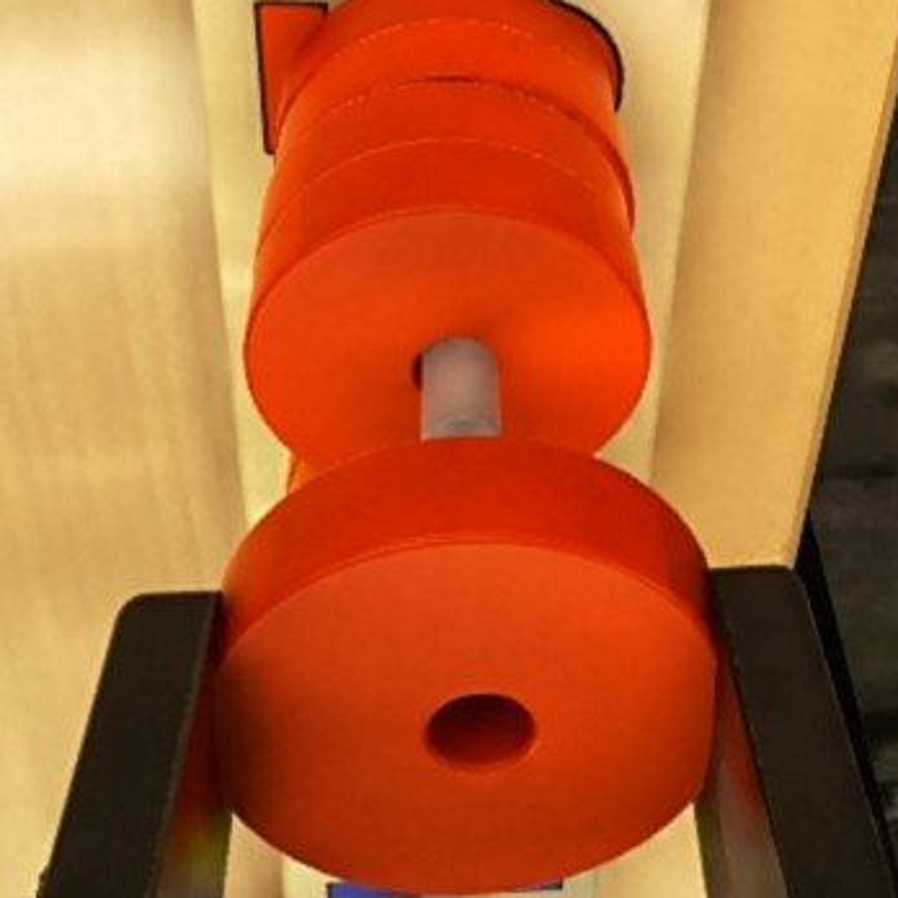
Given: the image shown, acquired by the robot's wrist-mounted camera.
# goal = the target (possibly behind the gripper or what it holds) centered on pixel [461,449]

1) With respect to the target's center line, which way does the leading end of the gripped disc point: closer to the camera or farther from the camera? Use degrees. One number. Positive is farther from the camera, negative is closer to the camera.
6
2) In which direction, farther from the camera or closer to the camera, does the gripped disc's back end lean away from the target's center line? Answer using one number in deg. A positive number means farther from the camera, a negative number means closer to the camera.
-6
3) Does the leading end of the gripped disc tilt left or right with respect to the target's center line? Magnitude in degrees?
1 degree right
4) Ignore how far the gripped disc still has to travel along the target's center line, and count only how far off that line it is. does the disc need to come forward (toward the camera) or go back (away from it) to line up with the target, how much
back, 2.1 mm
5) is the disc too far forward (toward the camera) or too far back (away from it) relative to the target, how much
too far forward, 2.1 mm
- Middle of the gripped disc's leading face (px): x=469, y=622
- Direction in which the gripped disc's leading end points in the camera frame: [-0.09, -0.52, 0.85]
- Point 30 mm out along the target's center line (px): x=468, y=761
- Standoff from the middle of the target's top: 19.7 mm
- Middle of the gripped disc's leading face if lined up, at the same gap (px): x=465, y=640
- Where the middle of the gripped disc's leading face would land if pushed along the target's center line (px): x=465, y=432
